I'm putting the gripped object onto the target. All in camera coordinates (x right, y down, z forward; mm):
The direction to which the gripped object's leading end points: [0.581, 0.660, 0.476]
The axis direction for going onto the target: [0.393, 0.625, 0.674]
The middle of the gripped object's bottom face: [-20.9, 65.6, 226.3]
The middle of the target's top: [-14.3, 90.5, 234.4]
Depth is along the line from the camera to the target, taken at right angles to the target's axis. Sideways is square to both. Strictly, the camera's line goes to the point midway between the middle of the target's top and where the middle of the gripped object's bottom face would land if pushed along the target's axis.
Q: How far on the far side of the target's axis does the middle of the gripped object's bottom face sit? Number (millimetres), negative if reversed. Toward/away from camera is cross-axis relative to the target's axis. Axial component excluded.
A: 7
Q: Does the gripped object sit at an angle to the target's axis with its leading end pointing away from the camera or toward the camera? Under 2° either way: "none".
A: Toward
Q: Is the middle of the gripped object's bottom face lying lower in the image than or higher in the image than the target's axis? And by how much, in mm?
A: Higher, 11 mm
